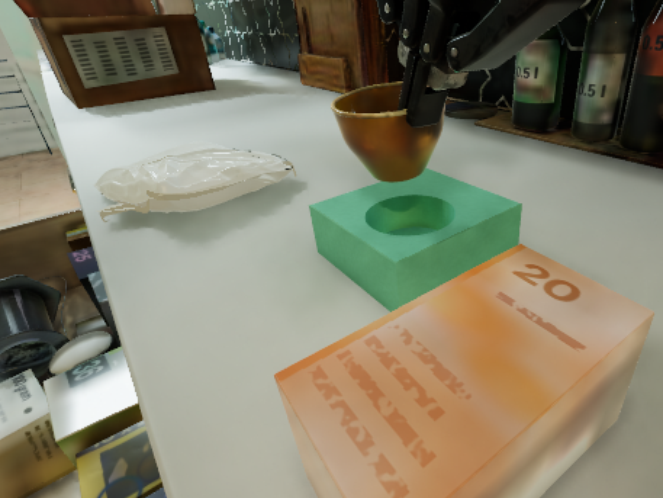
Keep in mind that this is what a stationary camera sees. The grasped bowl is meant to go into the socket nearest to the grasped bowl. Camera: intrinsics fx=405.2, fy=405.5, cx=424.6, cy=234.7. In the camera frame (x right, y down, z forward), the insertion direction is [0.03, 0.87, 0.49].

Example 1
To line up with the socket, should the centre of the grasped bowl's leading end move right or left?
right

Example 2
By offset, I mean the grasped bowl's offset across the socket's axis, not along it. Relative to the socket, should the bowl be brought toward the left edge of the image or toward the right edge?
It should be brought toward the right edge.

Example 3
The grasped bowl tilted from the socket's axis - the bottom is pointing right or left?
right

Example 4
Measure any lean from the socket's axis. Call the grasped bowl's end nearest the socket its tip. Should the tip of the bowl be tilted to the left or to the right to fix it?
The tip should be tilted to the left.

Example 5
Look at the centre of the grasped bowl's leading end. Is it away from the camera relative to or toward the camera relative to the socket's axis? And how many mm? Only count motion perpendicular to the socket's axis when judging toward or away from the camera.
Unclear from this view: somewhere between 8 mm toward and 3 mm away. I'd look again from closer, or from another side.

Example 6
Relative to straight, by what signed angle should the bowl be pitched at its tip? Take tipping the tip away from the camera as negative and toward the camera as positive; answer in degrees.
+3°

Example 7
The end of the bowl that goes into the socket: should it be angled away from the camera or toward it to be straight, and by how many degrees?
Toward the camera, 3°
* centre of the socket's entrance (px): (410, 213)
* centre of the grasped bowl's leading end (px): (399, 171)
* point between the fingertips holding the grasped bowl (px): (418, 119)
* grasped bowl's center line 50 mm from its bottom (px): (388, 98)
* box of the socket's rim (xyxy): [364, 195, 455, 235]
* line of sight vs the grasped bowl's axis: 67°
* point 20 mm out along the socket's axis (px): (408, 188)
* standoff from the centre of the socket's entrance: 34 mm
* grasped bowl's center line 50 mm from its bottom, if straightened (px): (393, 96)
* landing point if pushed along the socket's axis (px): (402, 215)
